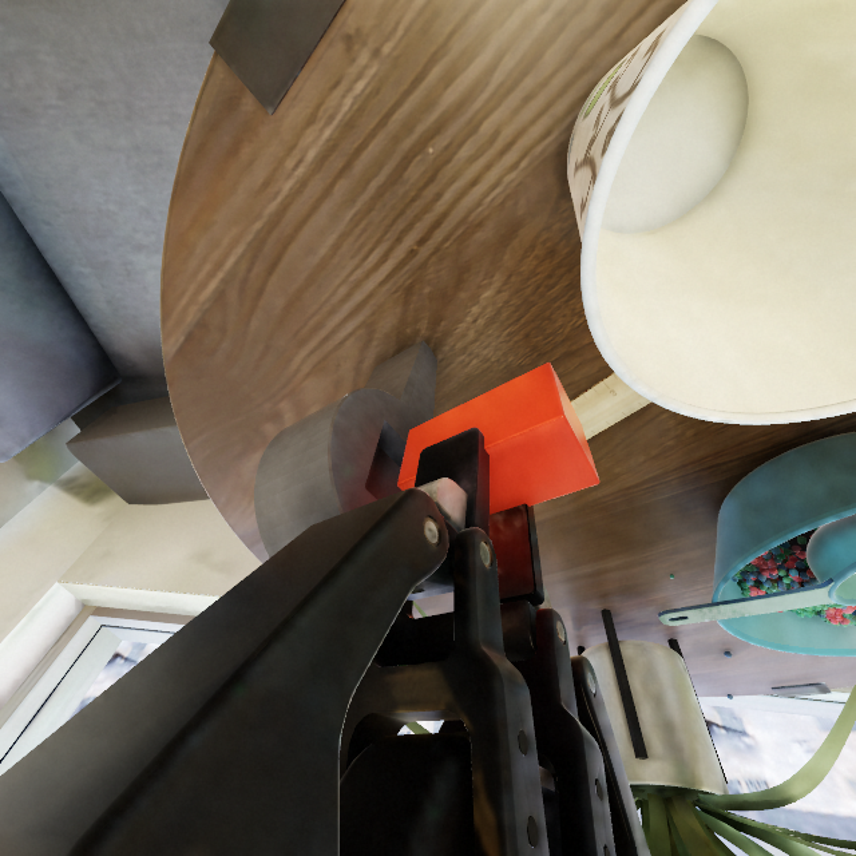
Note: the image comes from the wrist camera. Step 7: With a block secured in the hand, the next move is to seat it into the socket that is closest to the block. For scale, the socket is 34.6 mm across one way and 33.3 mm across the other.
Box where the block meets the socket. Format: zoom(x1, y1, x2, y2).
zoom(280, 340, 590, 650)
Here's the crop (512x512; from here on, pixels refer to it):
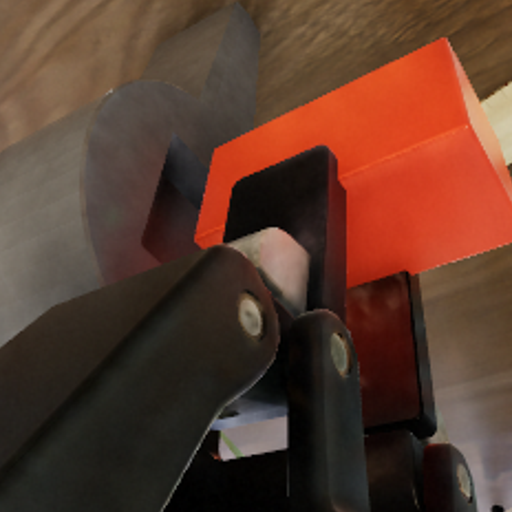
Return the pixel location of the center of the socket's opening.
[207, 232]
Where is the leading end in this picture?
[240, 232]
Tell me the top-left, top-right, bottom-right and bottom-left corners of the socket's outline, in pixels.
[173, 131], [256, 223], [242, 338], [139, 244]
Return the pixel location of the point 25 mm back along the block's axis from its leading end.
[339, 196]
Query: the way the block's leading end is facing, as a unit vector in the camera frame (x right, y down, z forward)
[-0.83, 0.36, 0.42]
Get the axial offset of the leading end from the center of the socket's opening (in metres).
0.005
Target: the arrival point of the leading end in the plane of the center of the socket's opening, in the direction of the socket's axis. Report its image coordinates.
[224, 238]
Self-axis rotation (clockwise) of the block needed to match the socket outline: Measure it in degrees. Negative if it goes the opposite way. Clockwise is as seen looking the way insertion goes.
-1
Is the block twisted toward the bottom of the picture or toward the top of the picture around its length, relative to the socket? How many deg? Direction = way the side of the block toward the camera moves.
1° up
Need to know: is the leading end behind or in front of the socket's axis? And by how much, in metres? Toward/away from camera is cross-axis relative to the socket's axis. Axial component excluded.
0.006 m behind
